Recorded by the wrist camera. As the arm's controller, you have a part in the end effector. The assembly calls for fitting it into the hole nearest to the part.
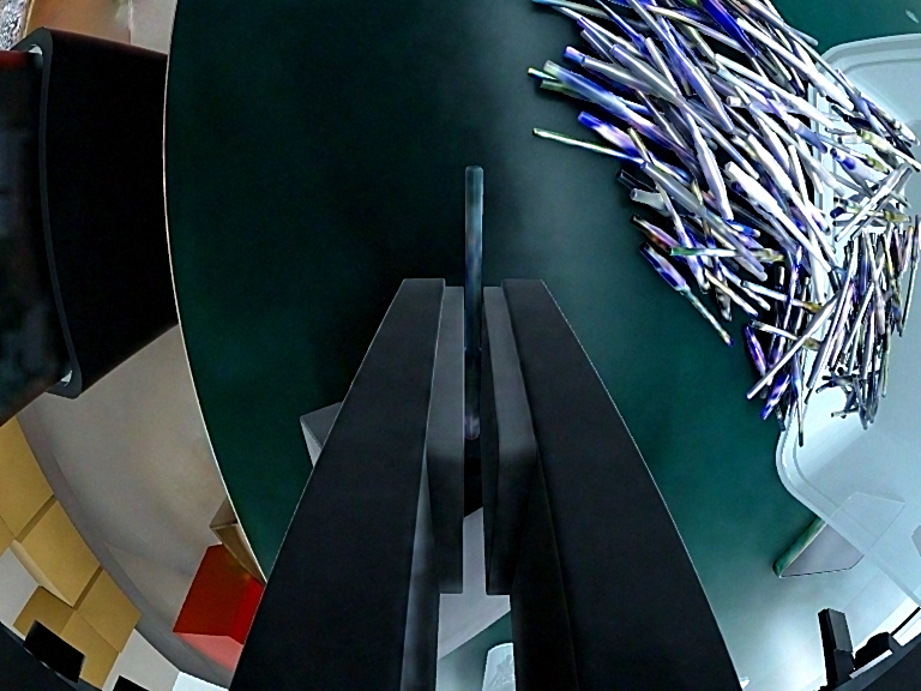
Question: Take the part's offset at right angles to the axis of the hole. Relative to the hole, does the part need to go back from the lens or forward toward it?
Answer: Forward toward the lens, 7 mm.

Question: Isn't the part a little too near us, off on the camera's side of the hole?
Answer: No

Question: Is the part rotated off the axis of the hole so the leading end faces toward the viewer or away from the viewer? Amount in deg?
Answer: away, 14°

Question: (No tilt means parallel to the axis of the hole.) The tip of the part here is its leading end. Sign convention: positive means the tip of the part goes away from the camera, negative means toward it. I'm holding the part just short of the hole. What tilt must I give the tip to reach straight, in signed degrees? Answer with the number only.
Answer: -14

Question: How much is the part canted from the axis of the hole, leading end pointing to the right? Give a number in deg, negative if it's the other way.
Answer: -1

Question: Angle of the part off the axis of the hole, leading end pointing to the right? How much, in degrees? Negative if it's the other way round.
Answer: -1

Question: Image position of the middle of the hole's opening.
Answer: (472, 466)

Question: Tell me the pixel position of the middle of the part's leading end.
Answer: (471, 435)

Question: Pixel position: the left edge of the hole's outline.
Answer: (457, 466)

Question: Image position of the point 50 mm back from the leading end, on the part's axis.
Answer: (474, 175)

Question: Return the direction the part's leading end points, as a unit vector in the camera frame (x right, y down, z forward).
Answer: [0.01, 0.79, 0.61]

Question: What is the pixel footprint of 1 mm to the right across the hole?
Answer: 5.3

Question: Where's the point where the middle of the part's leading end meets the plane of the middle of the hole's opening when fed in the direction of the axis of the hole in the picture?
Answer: (471, 442)

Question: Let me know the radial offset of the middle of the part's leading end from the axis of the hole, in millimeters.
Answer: 7 mm
